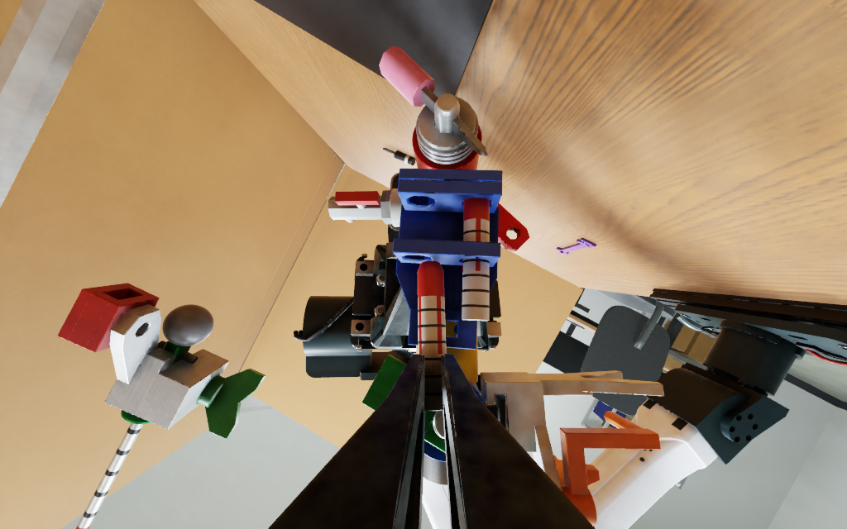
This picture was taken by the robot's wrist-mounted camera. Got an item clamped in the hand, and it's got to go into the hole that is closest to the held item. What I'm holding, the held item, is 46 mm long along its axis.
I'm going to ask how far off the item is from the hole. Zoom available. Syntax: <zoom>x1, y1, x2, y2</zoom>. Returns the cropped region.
<zoom>370, 250, 500, 380</zoom>
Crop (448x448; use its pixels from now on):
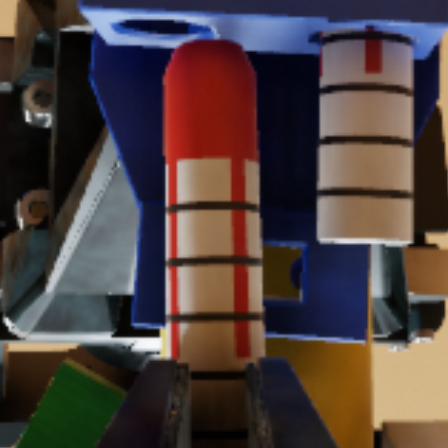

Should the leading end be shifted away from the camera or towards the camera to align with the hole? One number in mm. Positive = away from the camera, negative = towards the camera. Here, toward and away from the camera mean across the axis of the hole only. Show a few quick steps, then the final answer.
Leading end at (209, 46), hole at (164, 29)
Gap along the axis ≈ 1.9 mm
Pushed straight in, it lands at (210, 28)
Its miss has a component of 3.8 px towards the camera
Scale that way ≈ 1.93 px/mm
Offset = 3.8 / 1.93 = 2.0 mm
Final answer: 2.0

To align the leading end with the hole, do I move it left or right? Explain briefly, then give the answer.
Leading end at (209, 46), hole at (164, 29)
Gap along the axis ≈ 1.9 mm
Pushed straight in, it lands at (210, 28)
Its miss has a component of 45.2 px right
Scale that way ≈ 9.92 px/mm
Offset = 45.2 / 9.92 = 4.6 mm
Final answer: left

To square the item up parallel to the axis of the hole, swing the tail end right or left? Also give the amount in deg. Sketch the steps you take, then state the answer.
Leading end at (209, 46)
30 mm back along its center line: (215, 357)
If it were straight, that would be at (194, 355)
The difference has a component of 20.6 px right
At about 10.69 px/mm, that's 20.6 / 10.69 = 1.9 mm
Its tail end leans asin(1.9 / 30) = 4° that way, so its leading end points left
Final answer: left, 4°

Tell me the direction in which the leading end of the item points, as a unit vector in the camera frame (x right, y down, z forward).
[-0.01, -0.97, 0.26]

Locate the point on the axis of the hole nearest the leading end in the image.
(163, 47)
